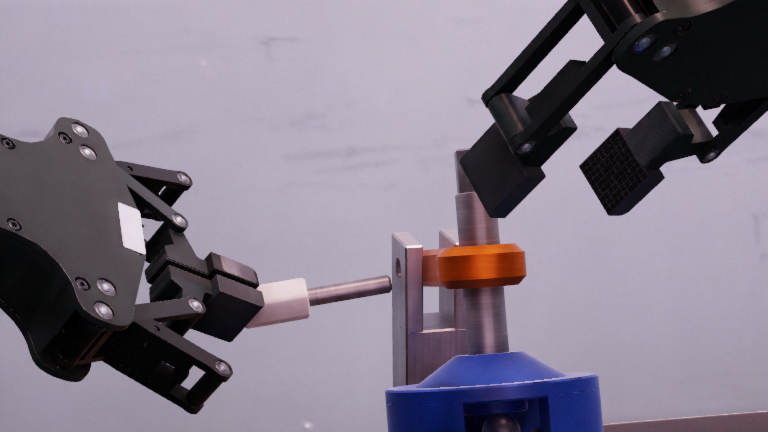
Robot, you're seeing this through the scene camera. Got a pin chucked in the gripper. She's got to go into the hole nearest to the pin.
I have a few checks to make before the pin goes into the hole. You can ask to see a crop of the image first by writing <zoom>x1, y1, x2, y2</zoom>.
<zoom>290, 230, 420, 360</zoom>
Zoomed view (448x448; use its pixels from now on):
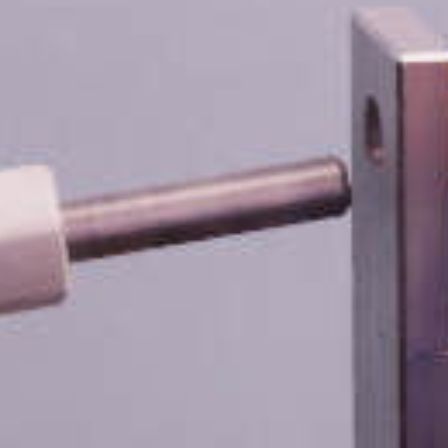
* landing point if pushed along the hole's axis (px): (375, 181)
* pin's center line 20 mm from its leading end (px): (142, 219)

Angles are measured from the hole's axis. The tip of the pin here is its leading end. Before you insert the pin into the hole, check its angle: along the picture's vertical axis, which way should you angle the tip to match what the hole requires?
Down

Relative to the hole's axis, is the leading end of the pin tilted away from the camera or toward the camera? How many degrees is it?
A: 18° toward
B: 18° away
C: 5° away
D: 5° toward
D

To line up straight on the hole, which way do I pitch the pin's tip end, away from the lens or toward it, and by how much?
Away from the lens, 5°
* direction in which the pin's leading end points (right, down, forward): [0.98, -0.16, 0.12]
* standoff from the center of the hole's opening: 2.8 mm
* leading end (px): (347, 183)
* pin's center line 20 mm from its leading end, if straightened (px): (143, 198)
